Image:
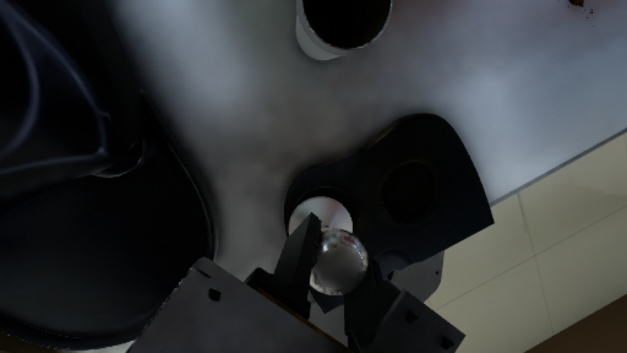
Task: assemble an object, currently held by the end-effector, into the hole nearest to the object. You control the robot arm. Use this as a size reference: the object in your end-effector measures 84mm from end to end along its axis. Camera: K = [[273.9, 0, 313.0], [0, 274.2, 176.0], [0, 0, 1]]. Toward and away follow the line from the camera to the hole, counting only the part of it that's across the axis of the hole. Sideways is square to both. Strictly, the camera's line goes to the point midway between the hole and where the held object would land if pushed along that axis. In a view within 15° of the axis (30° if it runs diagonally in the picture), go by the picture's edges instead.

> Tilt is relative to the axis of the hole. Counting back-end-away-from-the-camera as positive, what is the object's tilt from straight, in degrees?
-8 degrees

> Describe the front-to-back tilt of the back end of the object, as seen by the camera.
Leaning toward the camera

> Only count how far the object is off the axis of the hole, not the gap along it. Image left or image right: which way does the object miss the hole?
Image left
